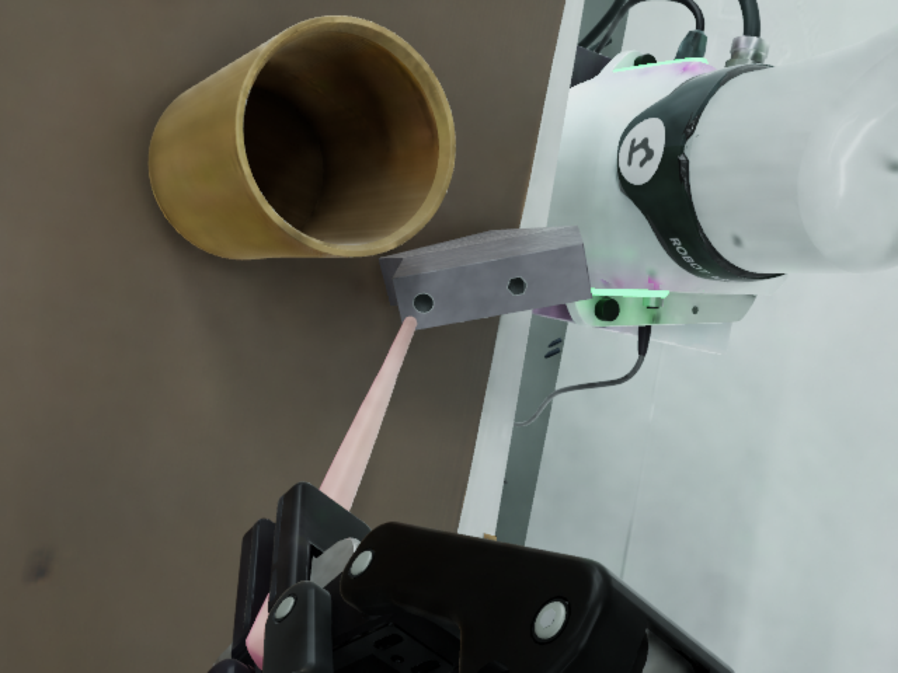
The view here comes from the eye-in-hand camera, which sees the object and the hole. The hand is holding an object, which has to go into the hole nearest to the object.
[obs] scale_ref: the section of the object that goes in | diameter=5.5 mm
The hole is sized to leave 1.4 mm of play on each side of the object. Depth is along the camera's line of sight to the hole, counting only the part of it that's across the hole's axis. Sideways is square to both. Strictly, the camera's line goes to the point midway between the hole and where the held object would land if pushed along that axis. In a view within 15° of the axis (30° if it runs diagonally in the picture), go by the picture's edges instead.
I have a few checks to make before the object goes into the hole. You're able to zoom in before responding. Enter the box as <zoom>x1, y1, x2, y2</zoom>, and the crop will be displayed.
<zoom>320, 240, 470, 390</zoom>
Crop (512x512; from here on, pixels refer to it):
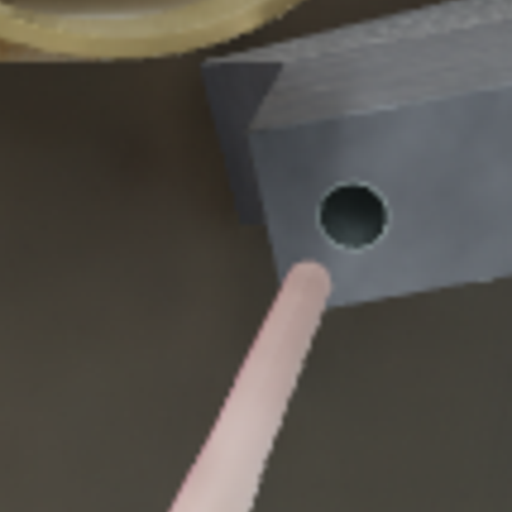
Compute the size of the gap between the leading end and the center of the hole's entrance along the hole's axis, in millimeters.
42.3
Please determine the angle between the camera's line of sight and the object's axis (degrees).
16
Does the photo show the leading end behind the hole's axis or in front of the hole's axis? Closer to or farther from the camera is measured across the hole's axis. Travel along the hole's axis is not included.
in front
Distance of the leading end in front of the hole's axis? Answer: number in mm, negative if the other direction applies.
2.7
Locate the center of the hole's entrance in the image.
(353, 216)
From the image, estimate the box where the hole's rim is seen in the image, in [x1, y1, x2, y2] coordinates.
[320, 183, 386, 248]
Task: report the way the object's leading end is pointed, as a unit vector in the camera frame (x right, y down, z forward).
[0.07, -0.27, 0.96]
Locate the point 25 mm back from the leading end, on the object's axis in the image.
(284, 340)
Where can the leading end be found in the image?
(309, 281)
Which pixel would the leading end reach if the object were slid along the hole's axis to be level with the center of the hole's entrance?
(346, 191)
